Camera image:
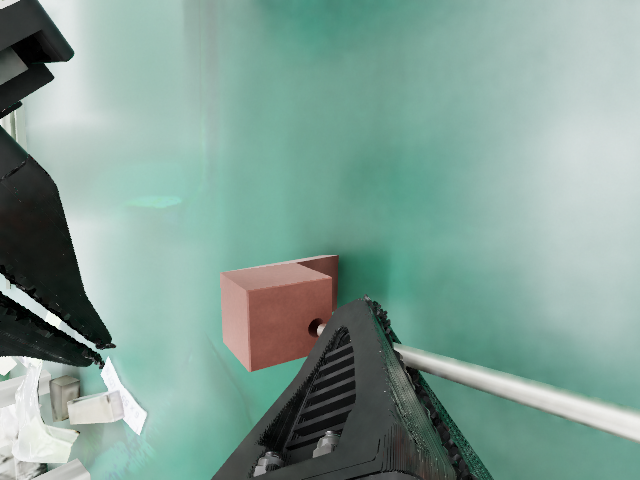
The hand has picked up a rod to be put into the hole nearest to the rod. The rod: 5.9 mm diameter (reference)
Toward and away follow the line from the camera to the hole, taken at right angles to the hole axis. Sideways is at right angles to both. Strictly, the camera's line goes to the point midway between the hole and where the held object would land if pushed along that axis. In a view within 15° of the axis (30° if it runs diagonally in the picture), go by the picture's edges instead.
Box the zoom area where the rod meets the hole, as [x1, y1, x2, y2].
[260, 270, 360, 370]
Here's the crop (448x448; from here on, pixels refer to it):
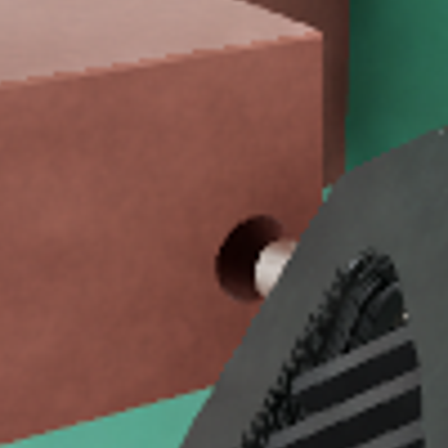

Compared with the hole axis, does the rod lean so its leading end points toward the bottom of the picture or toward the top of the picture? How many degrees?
Unclear from this view: probably between 5 degrees up and 24 degrees down. A closer look or another angle would help.

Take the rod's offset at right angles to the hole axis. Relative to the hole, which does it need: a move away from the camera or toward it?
away

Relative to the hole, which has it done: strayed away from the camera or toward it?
toward
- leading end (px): (279, 270)
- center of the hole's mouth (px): (255, 259)
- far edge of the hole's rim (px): (285, 278)
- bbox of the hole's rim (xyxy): [216, 215, 293, 303]
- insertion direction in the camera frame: [-0.52, -0.13, 0.84]
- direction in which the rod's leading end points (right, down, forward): [-0.53, 0.04, 0.85]
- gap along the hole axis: 7 mm
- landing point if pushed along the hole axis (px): (242, 247)
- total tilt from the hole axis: 10 degrees
